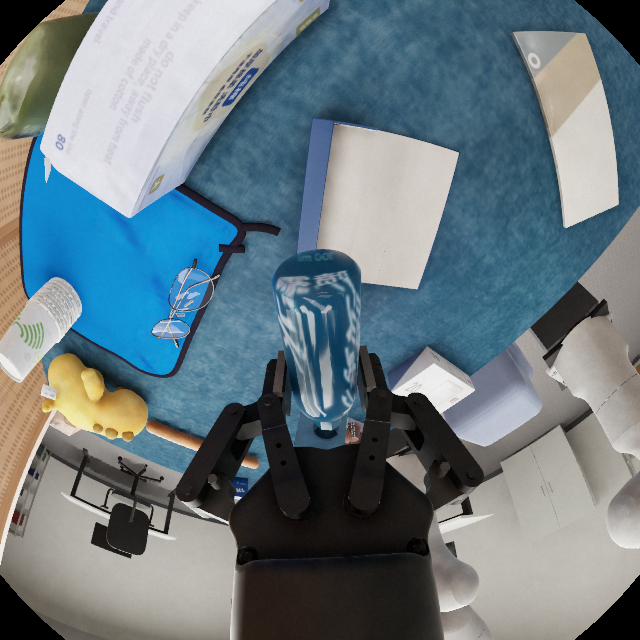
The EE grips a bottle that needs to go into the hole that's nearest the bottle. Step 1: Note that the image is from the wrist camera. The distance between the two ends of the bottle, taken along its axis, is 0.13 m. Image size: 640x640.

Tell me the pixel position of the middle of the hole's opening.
(326, 427)
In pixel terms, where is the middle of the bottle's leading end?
(328, 418)
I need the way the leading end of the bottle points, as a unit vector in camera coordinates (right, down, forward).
[0.06, 0.77, 0.63]
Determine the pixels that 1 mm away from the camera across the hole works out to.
1.0
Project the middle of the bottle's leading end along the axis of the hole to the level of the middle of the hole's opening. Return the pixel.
(326, 430)
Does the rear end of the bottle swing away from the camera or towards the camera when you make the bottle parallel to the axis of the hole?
Away
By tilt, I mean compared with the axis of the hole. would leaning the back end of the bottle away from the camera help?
yes
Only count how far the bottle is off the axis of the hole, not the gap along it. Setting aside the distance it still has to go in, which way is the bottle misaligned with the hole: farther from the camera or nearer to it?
Nearer
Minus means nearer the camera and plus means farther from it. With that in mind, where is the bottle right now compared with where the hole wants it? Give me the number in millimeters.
-3.4 mm
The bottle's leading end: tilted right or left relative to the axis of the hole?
Right
